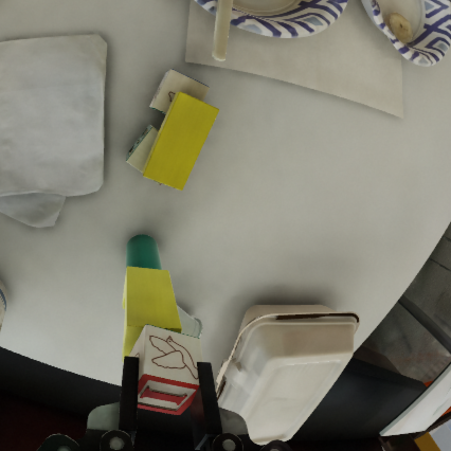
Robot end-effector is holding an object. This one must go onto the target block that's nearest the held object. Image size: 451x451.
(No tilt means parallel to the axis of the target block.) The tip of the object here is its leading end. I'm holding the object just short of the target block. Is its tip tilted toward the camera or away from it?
Toward the camera.
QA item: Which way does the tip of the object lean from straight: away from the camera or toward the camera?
The tip leans 4° toward the camera.
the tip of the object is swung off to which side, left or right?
right
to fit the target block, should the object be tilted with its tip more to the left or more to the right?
left
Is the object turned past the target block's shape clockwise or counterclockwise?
clockwise
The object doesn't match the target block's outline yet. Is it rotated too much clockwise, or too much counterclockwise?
It's rotated too much clockwise.
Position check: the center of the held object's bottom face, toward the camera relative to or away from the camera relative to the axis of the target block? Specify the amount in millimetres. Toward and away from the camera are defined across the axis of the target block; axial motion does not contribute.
Toward, 3.0 mm
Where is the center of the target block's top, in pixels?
(151,347)
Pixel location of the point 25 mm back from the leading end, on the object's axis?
(163,388)
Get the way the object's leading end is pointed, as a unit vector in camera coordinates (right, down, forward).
[-0.05, -0.52, 0.85]
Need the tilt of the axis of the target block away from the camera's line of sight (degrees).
46°
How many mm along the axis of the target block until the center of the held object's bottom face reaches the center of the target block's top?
5.1 mm
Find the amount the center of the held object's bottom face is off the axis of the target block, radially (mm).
6.9 mm
